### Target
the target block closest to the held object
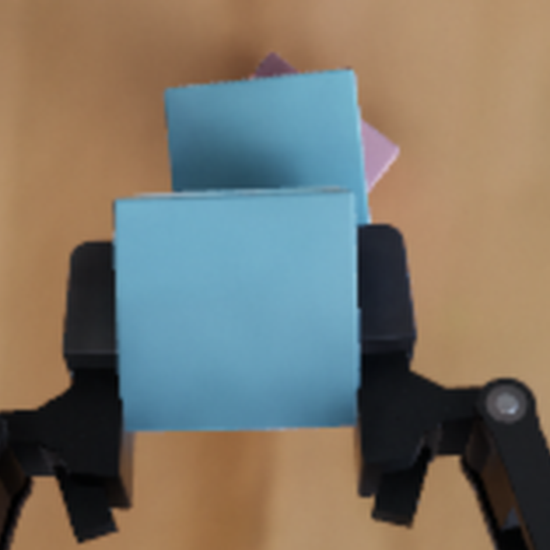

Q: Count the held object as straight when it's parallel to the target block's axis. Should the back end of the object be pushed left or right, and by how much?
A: Left, 4°

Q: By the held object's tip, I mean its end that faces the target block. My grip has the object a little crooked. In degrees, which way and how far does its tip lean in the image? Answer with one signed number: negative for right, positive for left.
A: 4°

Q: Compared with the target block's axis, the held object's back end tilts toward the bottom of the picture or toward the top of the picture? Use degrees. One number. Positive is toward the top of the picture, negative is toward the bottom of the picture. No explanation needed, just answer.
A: 0

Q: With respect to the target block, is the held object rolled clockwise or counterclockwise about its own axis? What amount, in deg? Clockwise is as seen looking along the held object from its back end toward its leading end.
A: 4° clockwise

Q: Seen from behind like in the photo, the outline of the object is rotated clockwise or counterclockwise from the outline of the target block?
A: clockwise

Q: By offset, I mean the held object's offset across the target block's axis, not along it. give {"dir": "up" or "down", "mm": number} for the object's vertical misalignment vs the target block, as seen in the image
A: {"dir": "down", "mm": 17.3}

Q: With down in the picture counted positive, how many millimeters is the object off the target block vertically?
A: 17.3 mm

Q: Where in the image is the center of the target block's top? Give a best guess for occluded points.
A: (267, 174)

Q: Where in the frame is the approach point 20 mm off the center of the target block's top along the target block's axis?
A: (256, 174)

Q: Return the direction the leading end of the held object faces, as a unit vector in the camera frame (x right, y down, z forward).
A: [0.10, 0.14, 0.99]

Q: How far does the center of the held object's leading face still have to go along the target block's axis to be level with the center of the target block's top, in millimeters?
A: Unclear from nearly end-on: probably 0 to 18 mm. A look from the side would settle it.

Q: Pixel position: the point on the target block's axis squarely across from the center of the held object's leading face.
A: (265, 174)

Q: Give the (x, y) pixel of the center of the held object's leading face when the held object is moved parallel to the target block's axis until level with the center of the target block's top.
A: (245, 286)
